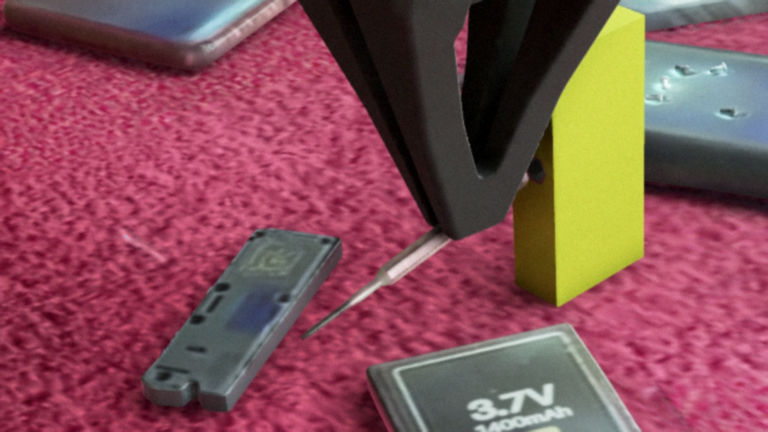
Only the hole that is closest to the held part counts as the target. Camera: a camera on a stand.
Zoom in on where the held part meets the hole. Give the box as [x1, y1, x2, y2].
[390, 90, 570, 270]
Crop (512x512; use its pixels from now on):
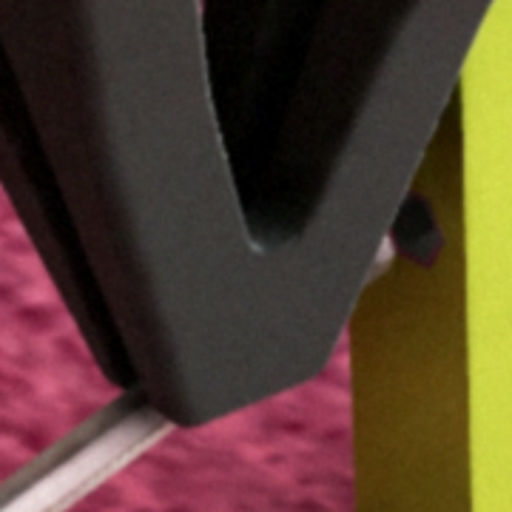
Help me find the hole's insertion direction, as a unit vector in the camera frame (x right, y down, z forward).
[0.75, -0.39, 0.54]
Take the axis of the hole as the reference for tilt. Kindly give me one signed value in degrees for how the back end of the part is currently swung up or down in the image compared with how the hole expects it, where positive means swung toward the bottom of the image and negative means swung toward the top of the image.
+8°
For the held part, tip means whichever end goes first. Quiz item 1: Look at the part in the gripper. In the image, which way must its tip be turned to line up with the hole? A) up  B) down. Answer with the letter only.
B
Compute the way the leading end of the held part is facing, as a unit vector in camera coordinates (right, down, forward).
[0.76, -0.55, 0.35]
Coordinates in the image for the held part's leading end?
(380, 238)
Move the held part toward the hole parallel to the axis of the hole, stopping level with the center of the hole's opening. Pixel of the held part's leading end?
(410, 222)
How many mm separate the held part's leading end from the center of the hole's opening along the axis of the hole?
3.3 mm
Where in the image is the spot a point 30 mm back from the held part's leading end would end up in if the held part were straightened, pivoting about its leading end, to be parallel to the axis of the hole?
(91, 392)
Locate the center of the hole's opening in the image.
(411, 225)
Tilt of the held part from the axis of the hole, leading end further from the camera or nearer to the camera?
Nearer
